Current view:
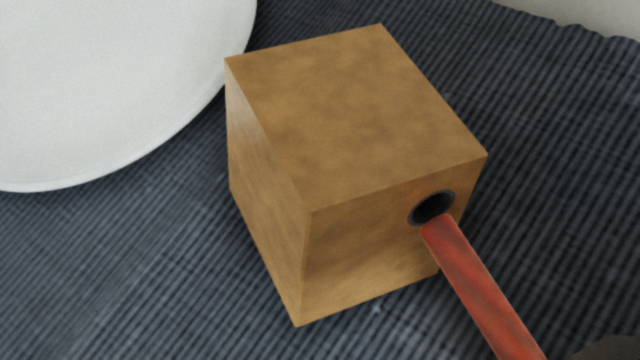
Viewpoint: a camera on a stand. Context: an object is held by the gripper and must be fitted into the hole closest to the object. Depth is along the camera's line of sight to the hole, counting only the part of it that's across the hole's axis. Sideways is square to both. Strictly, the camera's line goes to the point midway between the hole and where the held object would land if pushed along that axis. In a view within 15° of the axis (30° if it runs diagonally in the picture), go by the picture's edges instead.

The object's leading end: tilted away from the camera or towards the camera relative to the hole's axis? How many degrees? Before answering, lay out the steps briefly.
If it were straight, the object would be seen about 65° from end-on
It's seen about 72° from end-on
Its back end leans 72 - 65 = 7° away from the camera, so its leading end points towards the camera
Final answer: 7 degrees towards

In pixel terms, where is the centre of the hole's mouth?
(431, 208)

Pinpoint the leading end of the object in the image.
(434, 223)

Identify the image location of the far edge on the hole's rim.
(437, 216)

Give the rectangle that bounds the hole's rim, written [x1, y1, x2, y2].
[411, 192, 451, 223]

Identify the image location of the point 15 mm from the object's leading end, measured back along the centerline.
(470, 279)

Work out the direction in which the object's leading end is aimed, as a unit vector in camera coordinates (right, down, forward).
[-0.44, -0.78, 0.45]

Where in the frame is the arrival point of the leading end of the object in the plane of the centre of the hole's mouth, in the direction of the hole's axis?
(425, 212)
